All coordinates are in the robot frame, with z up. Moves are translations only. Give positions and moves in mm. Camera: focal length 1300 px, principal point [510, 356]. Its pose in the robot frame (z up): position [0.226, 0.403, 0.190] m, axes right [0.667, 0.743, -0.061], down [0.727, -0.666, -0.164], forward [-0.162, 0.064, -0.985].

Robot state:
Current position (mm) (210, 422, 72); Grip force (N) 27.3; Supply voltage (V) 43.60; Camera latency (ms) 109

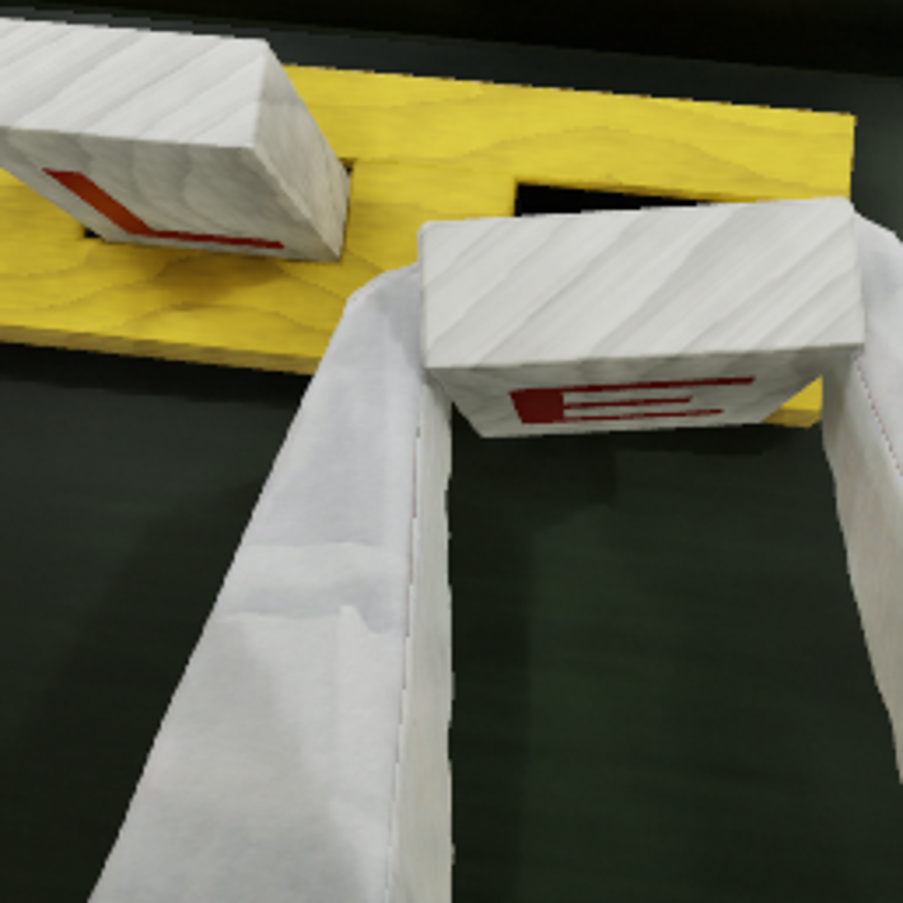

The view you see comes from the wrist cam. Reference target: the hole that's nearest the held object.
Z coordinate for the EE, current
72

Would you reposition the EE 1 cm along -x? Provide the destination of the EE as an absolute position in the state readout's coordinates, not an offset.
(200, 422, 72)
